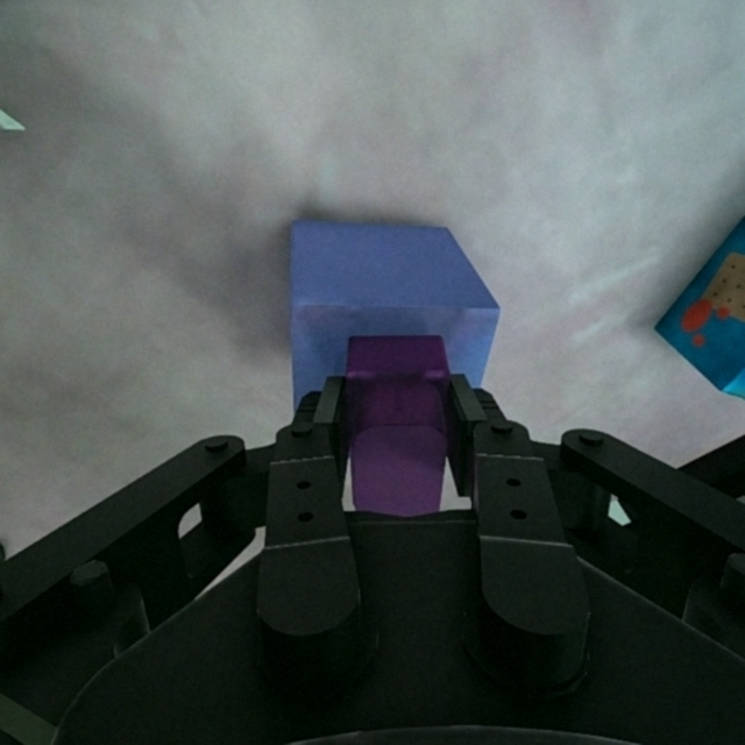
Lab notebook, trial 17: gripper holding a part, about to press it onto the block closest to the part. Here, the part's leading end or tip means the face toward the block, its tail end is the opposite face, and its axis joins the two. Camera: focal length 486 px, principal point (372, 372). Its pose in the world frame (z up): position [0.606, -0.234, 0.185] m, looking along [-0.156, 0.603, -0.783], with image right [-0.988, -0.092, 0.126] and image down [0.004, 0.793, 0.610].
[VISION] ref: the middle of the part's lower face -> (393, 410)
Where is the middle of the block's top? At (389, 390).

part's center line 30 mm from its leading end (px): (397, 477)
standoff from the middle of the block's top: 5.5 mm
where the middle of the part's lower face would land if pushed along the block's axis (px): (391, 399)
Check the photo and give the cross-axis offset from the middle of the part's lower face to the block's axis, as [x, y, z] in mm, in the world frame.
[1.1, -4.1, 0.0]
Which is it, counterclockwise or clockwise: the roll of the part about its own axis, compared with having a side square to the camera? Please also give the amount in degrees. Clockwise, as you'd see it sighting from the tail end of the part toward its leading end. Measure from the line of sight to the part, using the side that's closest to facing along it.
clockwise, 3°
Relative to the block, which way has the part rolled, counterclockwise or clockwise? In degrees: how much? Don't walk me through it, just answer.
counterclockwise, 5°
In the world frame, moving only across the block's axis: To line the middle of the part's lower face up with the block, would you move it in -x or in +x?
+x
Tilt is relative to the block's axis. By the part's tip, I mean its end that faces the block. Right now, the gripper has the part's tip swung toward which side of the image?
Right
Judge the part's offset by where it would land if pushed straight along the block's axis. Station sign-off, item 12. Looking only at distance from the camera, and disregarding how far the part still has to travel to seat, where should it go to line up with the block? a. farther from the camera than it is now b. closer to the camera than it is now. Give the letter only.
b
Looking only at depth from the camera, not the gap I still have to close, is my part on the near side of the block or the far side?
It's on the far side.
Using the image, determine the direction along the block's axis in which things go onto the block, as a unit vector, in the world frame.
[0.00, 0.00, -1.00]
